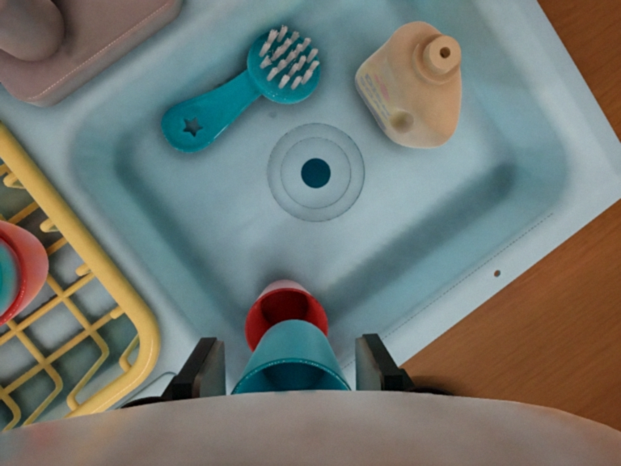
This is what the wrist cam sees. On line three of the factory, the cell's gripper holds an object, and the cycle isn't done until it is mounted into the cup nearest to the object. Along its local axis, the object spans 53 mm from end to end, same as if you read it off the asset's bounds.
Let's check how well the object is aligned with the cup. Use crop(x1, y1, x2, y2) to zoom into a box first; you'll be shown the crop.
crop(200, 230, 390, 420)
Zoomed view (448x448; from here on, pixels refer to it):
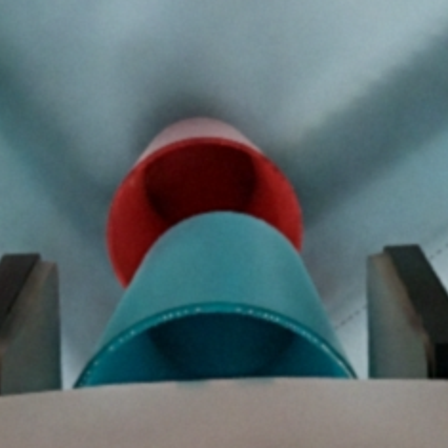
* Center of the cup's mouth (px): [205, 233]
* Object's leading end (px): [222, 295]
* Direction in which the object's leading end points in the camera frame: [-0.02, -0.13, 0.99]
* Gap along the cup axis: 0.038 m
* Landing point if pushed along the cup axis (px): [214, 234]

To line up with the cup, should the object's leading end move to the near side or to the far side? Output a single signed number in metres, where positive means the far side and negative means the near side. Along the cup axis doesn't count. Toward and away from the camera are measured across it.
0.000

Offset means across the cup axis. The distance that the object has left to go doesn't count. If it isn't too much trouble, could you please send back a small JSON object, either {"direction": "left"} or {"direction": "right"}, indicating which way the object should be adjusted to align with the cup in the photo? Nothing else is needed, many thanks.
{"direction": "left"}

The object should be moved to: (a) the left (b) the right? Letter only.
a

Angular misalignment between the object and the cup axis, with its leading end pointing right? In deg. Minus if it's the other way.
+3

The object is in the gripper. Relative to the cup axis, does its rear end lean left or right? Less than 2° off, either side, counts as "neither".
Left

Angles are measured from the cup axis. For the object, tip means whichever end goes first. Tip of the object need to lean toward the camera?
No

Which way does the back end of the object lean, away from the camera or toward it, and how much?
Away from the camera, 3 degrees.
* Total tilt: 4°
